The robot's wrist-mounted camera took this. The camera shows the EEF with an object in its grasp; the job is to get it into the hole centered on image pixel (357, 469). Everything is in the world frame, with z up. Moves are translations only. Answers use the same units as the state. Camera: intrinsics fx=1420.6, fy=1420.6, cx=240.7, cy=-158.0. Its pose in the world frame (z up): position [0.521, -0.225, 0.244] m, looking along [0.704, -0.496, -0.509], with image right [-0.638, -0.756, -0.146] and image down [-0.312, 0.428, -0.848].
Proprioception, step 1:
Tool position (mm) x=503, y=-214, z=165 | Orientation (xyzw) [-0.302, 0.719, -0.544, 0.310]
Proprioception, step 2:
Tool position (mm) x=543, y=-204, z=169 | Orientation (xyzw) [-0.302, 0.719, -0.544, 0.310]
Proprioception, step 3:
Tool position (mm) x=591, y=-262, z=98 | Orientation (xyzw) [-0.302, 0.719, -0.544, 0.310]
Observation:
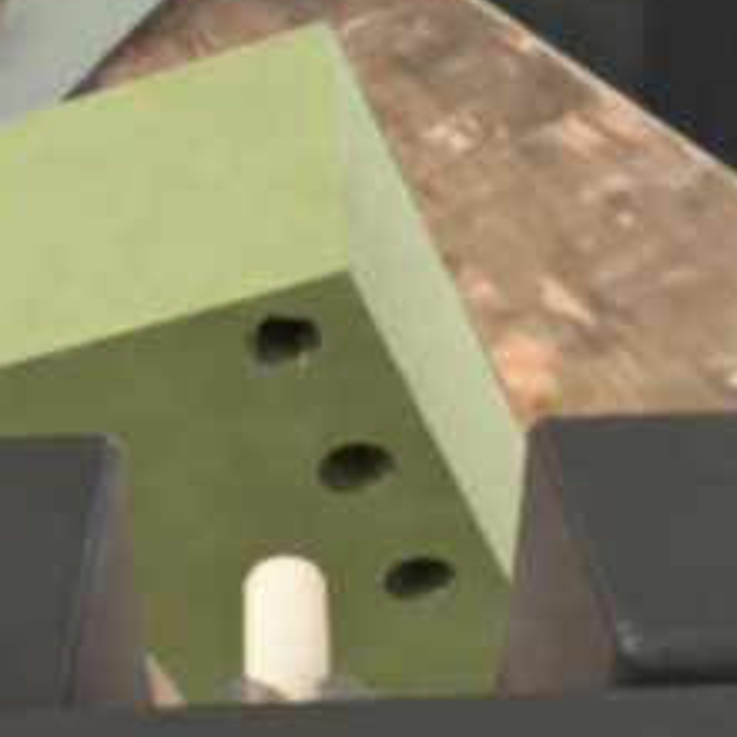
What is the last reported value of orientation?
[-0.302, 0.719, -0.544, 0.310]

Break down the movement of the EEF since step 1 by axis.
x=88, y=-48, z=-67

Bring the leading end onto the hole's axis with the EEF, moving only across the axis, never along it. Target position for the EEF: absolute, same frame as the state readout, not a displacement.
x=586, y=-268, z=92

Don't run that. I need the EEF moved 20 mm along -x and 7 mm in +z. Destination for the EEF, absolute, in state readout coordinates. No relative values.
x=571, y=-262, z=105
